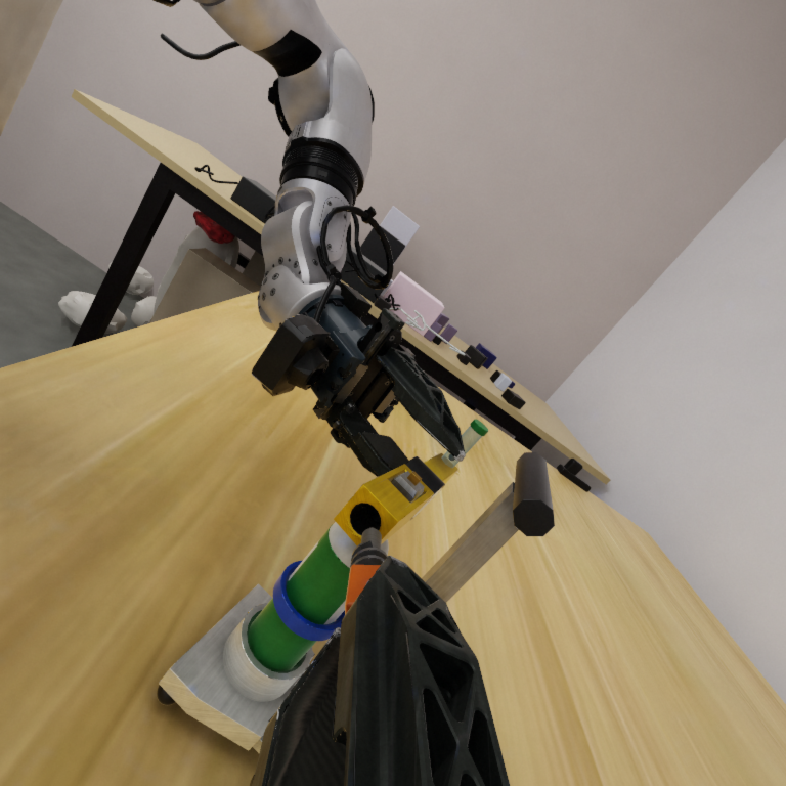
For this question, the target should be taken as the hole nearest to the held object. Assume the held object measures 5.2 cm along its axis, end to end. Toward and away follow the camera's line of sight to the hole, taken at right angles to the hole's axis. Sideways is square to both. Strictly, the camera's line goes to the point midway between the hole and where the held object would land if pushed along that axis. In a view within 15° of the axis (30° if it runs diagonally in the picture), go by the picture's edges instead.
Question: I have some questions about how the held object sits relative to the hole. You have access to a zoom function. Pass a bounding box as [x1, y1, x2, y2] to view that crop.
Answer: [270, 450, 430, 610]
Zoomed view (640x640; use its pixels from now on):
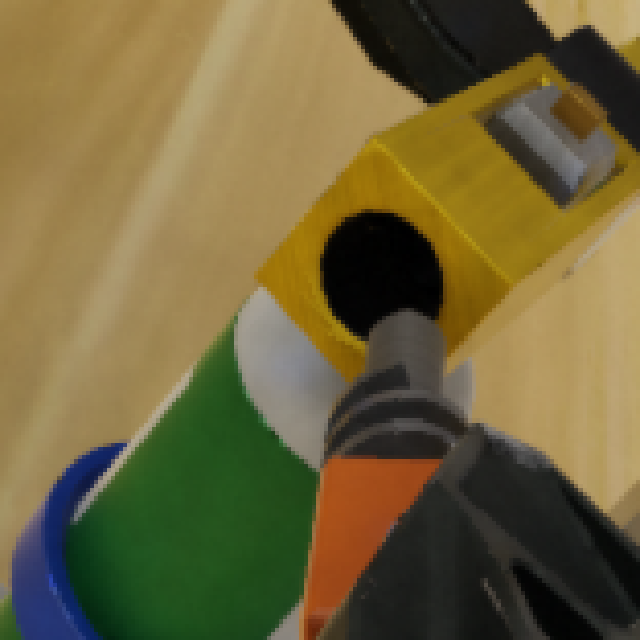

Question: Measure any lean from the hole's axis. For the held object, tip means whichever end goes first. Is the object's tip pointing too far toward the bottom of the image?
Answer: No

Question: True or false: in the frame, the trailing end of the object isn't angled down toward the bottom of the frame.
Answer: False

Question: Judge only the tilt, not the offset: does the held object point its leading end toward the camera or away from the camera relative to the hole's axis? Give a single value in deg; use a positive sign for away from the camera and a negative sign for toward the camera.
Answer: 11

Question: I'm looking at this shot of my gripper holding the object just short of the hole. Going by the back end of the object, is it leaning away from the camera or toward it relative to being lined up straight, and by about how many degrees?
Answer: Toward the camera, 11°

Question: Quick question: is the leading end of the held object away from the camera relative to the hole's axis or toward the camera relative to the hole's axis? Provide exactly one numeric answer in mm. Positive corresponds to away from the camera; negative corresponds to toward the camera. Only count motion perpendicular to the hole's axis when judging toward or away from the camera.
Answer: -3.0

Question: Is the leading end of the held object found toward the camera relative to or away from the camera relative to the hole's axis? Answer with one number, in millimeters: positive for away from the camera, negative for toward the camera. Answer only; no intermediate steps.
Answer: -3.0

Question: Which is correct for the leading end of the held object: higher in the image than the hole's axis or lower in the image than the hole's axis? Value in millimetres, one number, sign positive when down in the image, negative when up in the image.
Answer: 4.4

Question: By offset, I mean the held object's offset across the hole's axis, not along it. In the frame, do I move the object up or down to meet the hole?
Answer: up
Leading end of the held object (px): [409, 319]
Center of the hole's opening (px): [379, 280]
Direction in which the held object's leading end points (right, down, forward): [0.00, -0.27, 0.96]
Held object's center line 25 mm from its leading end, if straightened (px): [263, 423]
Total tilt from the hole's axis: 27 deg
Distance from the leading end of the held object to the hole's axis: 5.3 mm
